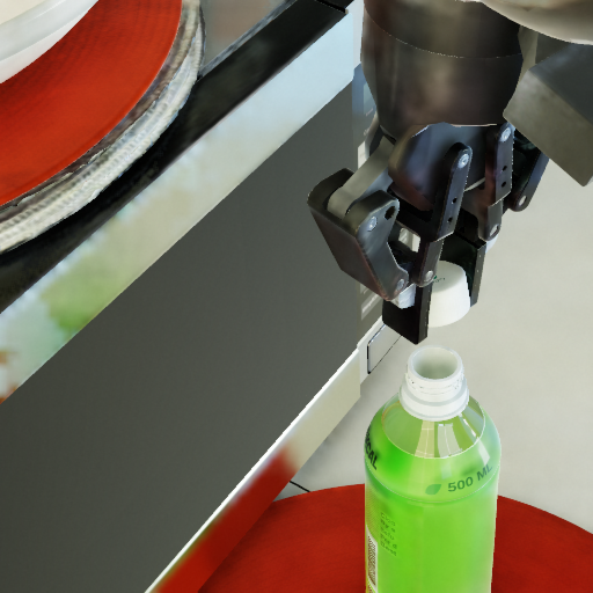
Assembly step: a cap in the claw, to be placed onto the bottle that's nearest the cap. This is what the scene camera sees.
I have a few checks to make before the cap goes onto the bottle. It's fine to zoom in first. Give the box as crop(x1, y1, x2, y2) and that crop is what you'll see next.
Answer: crop(350, 260, 500, 410)
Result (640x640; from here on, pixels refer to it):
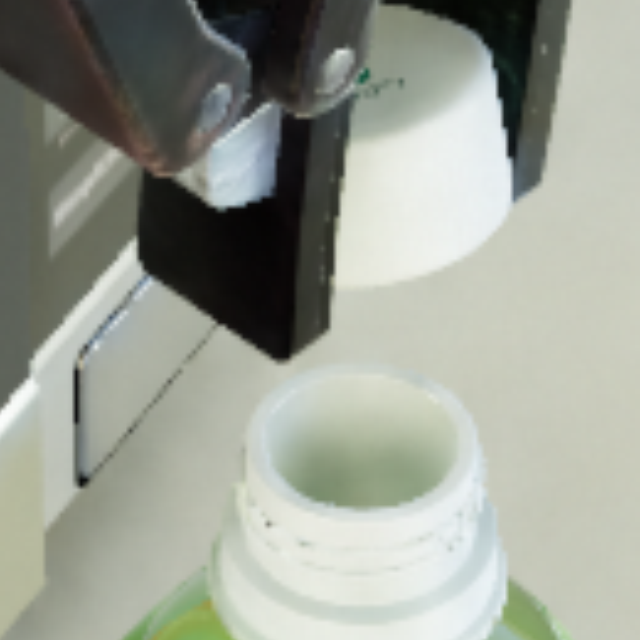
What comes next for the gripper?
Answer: Tilt the cap's top 9 degrees right and 11 degrees to the near side, pivoting on its lower end. Then slide it straight on.
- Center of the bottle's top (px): [361, 440]
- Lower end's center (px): [369, 215]
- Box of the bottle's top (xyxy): [244, 360, 477, 523]
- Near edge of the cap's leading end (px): [362, 293]
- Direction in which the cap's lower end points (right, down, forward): [0.19, 0.85, 0.49]
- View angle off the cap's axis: 59 degrees
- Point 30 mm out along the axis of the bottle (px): [367, 234]
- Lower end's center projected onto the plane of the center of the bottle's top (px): [362, 442]
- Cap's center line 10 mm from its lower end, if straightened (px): [371, 143]
